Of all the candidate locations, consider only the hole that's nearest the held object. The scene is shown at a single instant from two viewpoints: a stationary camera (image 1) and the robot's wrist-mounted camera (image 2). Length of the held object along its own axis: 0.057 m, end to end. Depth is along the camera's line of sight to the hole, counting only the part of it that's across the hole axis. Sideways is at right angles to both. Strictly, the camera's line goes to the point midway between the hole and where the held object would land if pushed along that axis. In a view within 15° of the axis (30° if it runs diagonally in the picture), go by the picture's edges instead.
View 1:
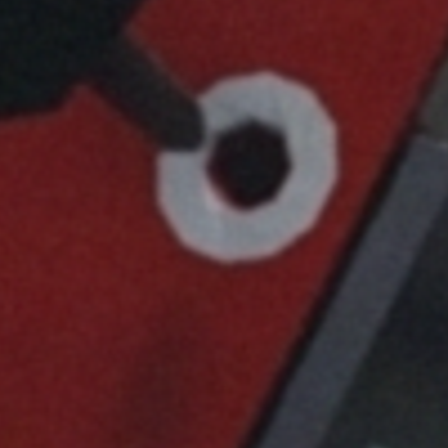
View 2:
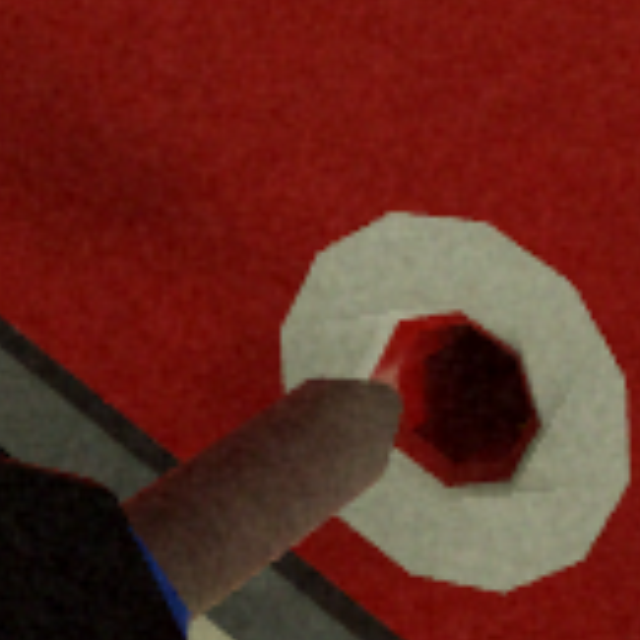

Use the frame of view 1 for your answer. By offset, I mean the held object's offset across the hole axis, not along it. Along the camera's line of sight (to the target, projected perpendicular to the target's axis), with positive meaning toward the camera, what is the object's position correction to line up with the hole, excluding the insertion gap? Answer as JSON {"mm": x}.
{"mm": 2}
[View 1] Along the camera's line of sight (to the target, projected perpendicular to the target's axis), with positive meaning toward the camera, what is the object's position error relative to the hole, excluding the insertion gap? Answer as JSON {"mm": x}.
{"mm": -2}
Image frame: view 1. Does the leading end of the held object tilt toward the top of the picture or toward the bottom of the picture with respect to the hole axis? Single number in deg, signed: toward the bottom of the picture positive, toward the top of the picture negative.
+3
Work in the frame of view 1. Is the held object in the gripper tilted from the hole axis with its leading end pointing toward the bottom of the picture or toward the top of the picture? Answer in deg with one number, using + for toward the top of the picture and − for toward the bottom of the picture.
-3
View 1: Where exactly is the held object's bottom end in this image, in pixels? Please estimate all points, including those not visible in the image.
(195, 142)
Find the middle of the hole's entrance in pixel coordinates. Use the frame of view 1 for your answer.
(245, 166)
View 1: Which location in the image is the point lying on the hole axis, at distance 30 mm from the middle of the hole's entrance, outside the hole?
(99, 50)
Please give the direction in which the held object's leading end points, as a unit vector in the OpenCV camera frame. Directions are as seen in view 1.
[0.27, 0.24, 0.93]
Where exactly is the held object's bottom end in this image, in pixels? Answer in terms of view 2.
(385, 400)
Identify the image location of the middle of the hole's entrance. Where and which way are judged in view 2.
(447, 403)
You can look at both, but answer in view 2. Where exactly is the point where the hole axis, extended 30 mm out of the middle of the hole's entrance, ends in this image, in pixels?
(105, 605)
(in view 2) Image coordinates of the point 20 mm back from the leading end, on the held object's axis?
(169, 553)
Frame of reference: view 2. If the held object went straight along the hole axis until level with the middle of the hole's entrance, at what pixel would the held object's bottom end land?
(454, 360)
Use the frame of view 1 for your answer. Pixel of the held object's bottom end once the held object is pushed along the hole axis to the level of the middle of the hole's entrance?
(224, 165)
